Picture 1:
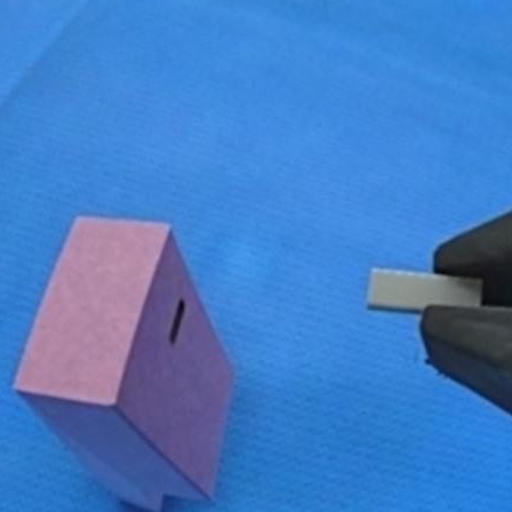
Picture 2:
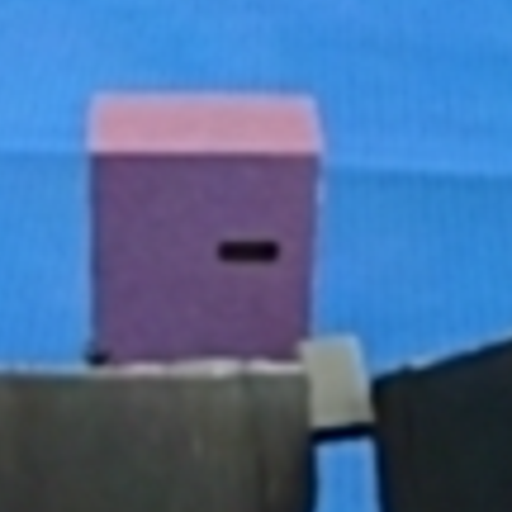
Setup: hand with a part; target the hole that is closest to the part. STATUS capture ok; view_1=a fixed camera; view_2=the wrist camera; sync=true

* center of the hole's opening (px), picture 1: (177, 321)
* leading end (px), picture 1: (369, 289)
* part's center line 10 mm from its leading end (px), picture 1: (454, 297)
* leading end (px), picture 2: (326, 347)
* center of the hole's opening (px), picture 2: (248, 251)
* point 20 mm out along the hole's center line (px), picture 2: (259, 361)
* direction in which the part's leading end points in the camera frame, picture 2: [-0.09, -0.47, 0.87]
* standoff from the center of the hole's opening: 23.8 mm
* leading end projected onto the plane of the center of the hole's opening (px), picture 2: (304, 217)
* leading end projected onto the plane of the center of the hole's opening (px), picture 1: (181, 268)
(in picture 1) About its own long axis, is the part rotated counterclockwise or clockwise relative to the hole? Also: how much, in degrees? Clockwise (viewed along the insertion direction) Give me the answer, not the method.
8° counterclockwise
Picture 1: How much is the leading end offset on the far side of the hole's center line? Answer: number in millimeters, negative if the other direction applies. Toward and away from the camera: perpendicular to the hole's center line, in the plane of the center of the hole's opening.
-0.8
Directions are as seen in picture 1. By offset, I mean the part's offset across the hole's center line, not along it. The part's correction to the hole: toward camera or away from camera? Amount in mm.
Away from camera, 0.8 mm.
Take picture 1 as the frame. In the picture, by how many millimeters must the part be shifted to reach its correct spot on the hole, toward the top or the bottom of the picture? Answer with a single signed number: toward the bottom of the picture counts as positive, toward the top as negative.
+6.4 mm
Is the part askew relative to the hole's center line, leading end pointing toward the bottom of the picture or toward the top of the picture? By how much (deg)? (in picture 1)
1° down
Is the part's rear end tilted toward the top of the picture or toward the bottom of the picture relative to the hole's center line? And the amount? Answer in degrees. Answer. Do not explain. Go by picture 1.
1° up
